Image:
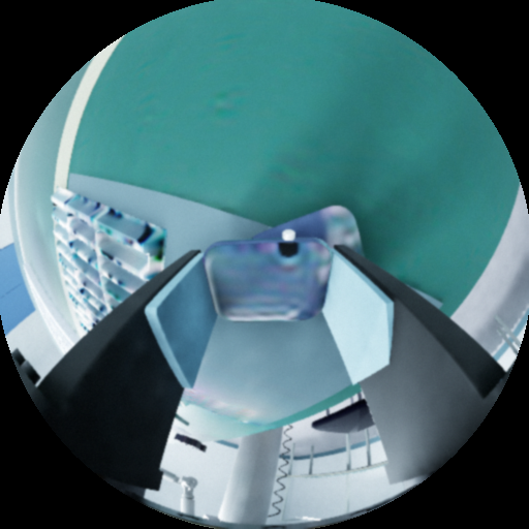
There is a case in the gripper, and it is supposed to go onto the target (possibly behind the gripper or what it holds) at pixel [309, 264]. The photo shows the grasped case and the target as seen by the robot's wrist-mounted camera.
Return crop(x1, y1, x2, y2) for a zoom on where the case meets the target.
crop(100, 120, 400, 420)
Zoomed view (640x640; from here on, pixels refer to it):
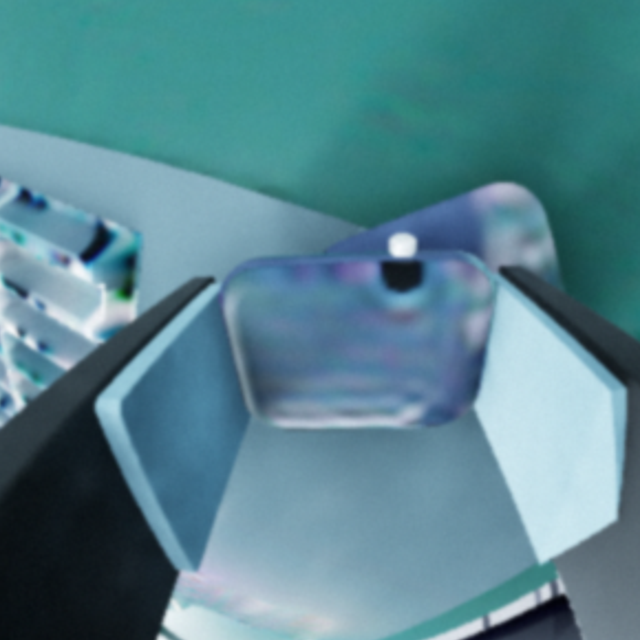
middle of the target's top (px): (447, 307)
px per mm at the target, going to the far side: 4.8
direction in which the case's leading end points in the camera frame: [0.00, -0.49, 0.87]
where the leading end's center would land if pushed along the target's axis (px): (365, 314)
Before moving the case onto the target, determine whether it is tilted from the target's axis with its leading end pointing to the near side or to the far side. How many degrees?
near side, 5°
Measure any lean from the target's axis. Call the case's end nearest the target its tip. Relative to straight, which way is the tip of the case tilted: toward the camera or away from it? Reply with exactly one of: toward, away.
toward
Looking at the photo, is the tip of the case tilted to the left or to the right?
To the left.
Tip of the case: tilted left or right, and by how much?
Left by 9°
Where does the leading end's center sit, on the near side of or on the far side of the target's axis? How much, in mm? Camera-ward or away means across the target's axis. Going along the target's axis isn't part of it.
far side, 3 mm
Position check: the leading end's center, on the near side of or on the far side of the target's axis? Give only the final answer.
far side
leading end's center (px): (358, 335)
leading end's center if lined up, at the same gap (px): (450, 327)
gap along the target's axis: 9 mm
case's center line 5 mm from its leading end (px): (359, 351)
